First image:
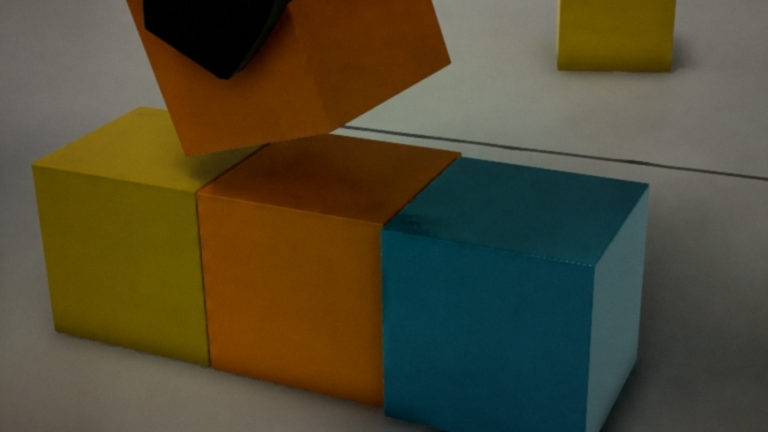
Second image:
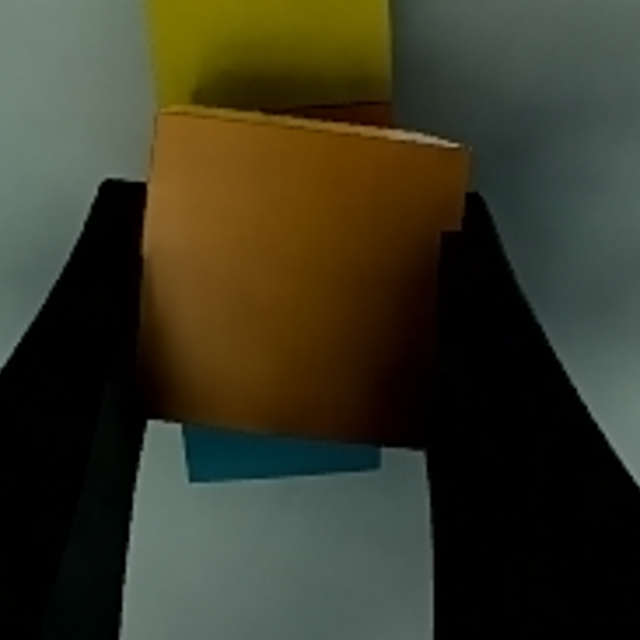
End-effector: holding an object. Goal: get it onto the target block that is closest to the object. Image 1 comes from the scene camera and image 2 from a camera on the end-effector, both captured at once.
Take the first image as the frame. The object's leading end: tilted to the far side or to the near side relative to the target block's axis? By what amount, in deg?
9° to the near side
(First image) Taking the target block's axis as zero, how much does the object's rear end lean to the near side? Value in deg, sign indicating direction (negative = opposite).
-9
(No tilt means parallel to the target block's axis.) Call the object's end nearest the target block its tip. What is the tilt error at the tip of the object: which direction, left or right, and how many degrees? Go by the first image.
Right, 17°
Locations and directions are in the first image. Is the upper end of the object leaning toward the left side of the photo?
Yes
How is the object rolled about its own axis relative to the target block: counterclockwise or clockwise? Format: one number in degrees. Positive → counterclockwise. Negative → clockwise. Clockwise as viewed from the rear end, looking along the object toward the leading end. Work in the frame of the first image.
-12
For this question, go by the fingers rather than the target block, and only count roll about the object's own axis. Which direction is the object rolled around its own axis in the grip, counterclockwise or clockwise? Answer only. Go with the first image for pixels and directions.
clockwise
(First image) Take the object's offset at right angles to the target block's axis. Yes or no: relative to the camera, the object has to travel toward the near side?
Yes
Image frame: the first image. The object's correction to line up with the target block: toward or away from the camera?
Toward
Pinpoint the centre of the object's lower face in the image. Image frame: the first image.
(319, 110)
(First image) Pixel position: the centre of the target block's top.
(333, 171)
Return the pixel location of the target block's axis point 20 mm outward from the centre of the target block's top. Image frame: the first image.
(330, 76)
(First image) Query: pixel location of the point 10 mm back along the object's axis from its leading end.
(302, 62)
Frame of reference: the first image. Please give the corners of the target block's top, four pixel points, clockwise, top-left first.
(194, 192), (292, 127), (463, 151), (384, 224)
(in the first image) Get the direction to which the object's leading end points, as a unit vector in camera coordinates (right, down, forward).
[0.31, 0.92, 0.25]
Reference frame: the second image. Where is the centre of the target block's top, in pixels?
(282, 217)
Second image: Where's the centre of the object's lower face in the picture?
(284, 238)
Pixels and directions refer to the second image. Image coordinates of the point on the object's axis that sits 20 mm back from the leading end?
(289, 260)
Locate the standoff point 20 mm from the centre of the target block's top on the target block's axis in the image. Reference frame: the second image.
(289, 274)
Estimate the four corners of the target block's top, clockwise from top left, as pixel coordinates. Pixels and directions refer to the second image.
(156, 120), (394, 100), (396, 306), (180, 323)
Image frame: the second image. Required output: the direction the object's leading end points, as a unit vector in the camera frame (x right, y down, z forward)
[0.08, -0.08, 0.99]
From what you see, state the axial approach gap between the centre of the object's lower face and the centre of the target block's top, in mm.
13
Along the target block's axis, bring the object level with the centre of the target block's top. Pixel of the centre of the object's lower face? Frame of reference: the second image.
(280, 204)
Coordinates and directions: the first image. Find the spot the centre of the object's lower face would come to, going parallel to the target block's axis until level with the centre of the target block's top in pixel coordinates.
(321, 170)
